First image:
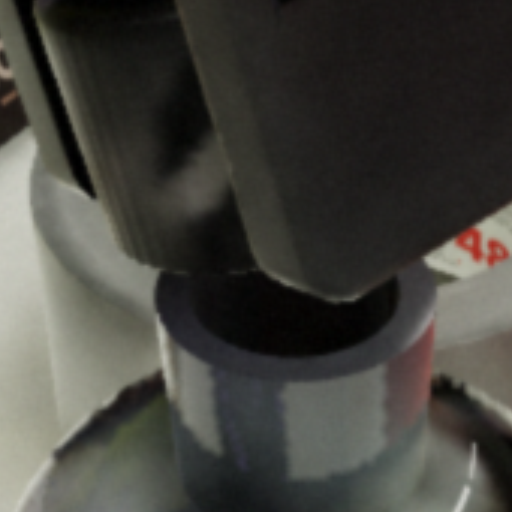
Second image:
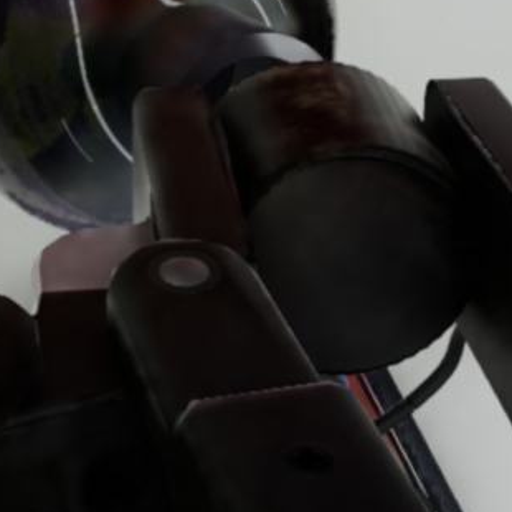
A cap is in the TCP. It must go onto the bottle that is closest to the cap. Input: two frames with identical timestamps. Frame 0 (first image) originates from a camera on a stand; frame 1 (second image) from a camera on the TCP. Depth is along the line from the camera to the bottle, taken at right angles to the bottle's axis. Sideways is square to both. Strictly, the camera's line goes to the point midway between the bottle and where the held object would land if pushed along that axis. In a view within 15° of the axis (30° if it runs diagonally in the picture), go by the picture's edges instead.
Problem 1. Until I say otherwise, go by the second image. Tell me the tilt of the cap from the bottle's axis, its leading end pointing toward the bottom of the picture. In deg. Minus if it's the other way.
-15
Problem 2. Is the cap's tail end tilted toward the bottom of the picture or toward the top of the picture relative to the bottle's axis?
Down
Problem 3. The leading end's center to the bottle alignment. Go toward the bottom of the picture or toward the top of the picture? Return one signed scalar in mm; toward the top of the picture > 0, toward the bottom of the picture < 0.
0.5
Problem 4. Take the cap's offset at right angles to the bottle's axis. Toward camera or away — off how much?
1.6 mm away from the camera.
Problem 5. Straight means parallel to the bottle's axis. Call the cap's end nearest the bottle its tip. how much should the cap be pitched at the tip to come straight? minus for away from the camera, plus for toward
+7°
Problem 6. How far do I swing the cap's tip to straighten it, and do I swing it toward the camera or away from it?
7°, toward the camera
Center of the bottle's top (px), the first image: [292, 289]
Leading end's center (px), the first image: [279, 183]
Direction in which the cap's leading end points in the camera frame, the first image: [0.36, 0.87, 0.33]
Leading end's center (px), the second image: [306, 169]
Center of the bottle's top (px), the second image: [254, 124]
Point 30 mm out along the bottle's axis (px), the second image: [385, 223]
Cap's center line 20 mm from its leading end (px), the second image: [348, 268]
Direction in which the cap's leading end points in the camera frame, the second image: [-0.03, -0.35, 0.94]
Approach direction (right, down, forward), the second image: [-0.28, -0.22, 0.93]
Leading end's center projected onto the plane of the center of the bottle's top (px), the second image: [261, 135]
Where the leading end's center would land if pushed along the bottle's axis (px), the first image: [284, 302]
